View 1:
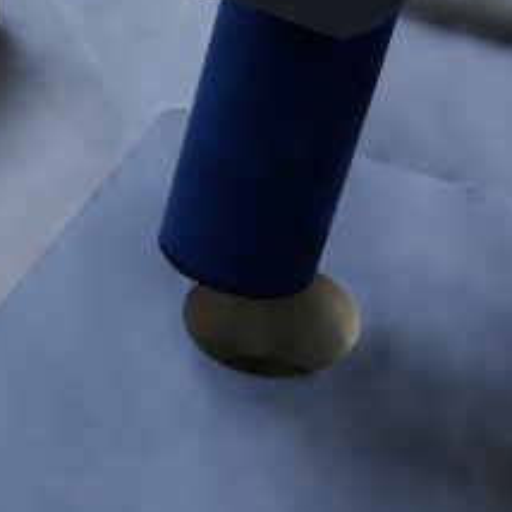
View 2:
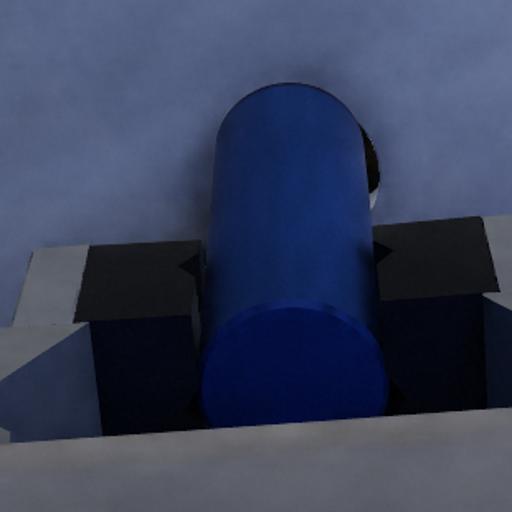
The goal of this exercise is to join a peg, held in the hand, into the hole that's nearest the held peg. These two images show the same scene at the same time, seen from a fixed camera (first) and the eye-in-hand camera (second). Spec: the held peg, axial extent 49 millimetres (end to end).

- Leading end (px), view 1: (236, 257)
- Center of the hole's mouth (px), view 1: (272, 314)
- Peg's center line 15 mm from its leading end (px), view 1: (276, 120)
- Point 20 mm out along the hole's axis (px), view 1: (293, 147)
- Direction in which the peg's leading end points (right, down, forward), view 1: [-0.30, 0.88, 0.37]
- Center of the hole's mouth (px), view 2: (300, 173)
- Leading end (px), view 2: (289, 150)
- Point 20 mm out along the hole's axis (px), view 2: (260, 236)
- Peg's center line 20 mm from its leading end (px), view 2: (290, 232)
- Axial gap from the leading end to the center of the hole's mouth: 5.5 mm
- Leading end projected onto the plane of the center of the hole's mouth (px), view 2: (300, 134)
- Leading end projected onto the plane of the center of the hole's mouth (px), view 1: (231, 301)

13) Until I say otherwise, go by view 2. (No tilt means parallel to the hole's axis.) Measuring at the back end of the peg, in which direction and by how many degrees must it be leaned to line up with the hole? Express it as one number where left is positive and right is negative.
+12°

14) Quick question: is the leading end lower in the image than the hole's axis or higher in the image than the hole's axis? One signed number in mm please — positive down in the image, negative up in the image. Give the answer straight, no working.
-4.4

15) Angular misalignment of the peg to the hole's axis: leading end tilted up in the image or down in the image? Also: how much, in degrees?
Up, 5 degrees

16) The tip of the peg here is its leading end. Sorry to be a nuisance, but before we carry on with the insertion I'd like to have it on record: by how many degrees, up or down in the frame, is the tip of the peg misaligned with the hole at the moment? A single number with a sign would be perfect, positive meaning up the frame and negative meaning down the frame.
+5°

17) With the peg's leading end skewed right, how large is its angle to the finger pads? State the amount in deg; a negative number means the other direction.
0
